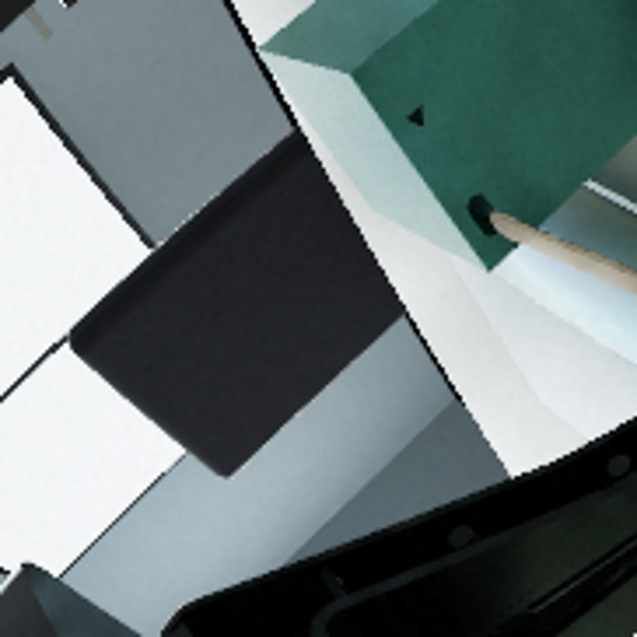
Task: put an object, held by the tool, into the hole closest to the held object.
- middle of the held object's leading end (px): [493, 220]
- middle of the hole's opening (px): [484, 215]
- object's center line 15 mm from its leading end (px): [553, 246]
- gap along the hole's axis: 3.1 mm
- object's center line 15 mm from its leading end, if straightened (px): [544, 243]
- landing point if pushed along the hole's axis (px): [484, 216]
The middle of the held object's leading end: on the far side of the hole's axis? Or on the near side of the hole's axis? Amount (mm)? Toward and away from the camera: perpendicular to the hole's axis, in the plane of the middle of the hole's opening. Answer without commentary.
0.1 mm to the far side
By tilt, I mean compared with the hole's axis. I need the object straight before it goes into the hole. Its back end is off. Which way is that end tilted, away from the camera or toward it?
Away from the camera.
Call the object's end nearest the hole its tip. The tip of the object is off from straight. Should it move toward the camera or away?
away
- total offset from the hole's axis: 0.2 mm
